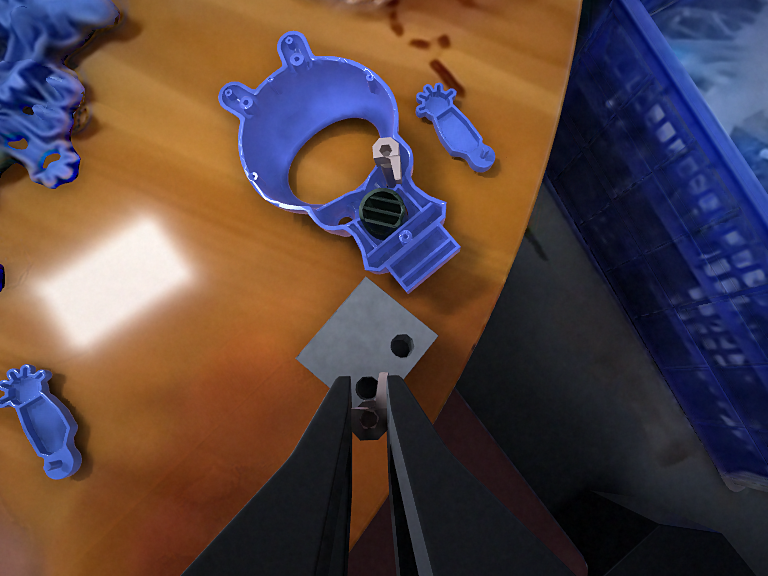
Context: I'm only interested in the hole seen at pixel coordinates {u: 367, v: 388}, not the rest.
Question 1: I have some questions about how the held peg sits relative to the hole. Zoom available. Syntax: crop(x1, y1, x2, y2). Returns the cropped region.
crop(300, 350, 420, 470)
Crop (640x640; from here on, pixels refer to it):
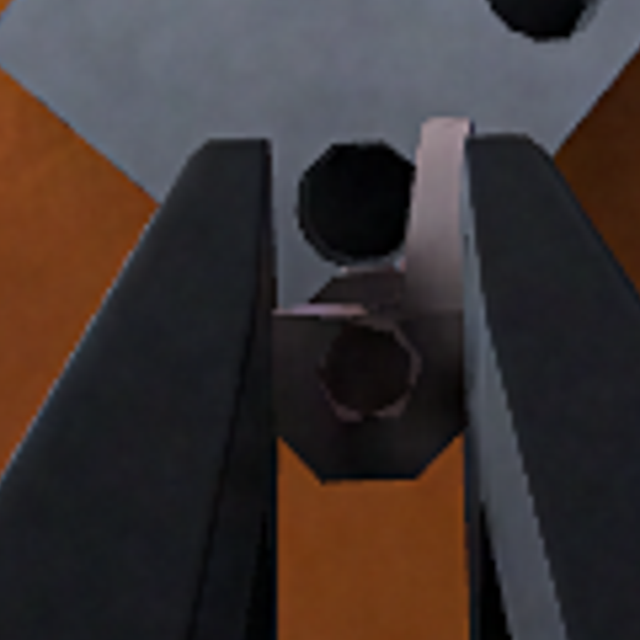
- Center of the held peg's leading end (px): (369, 322)
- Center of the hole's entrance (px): (361, 203)
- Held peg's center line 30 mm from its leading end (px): (369, 342)
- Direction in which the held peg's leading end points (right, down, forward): [-0.03, 0.23, 0.97]

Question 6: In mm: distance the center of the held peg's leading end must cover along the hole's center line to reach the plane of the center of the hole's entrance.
Can't tell exactly from nearly end-on: roughly 1 to 16 mm. A look from the side would settle it.
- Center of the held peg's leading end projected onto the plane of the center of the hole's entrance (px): (370, 317)
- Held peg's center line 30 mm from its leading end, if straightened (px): (363, 361)

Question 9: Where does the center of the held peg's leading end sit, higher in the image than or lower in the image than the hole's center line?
Lower

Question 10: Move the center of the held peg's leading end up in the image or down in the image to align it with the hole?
Up

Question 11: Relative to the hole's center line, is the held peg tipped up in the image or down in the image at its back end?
Up

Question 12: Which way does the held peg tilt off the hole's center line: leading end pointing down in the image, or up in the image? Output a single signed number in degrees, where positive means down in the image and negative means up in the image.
2
